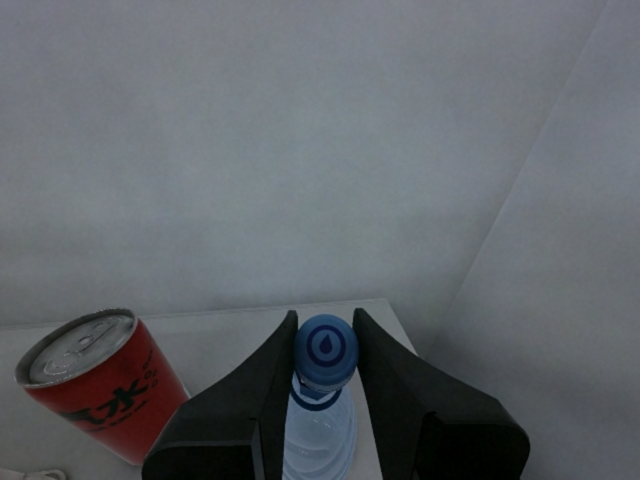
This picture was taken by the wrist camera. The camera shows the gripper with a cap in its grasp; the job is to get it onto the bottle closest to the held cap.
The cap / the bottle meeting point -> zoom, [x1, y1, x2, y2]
[270, 300, 390, 420]
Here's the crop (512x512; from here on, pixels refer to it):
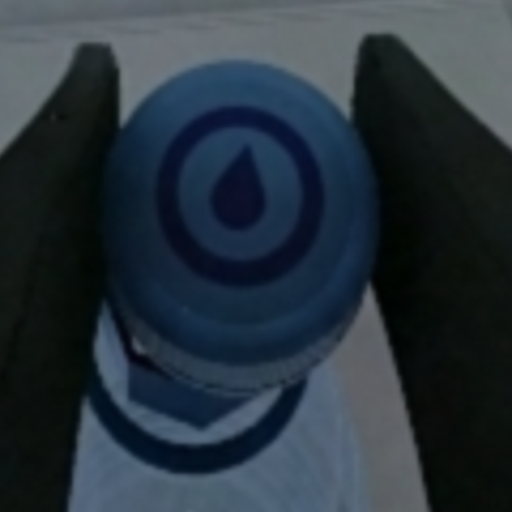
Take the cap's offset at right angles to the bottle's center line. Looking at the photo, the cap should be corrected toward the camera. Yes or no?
No
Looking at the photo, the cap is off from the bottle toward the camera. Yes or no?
Yes
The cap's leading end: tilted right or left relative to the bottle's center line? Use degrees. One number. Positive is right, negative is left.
0
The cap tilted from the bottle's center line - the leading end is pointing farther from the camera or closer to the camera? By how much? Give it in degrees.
farther, 13 degrees
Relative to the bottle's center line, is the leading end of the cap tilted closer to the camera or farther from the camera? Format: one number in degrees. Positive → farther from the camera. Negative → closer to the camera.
13
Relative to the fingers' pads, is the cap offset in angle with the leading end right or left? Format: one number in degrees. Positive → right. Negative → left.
0
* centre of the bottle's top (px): (196, 277)
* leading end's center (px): (236, 231)
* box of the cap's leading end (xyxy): [104, 100, 367, 396]
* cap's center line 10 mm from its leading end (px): (238, 201)
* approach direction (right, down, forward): [-0.03, 0.87, 0.49]
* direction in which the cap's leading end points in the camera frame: [-0.01, 0.73, 0.68]
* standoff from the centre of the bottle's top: 16.2 mm
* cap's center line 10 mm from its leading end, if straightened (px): (239, 179)
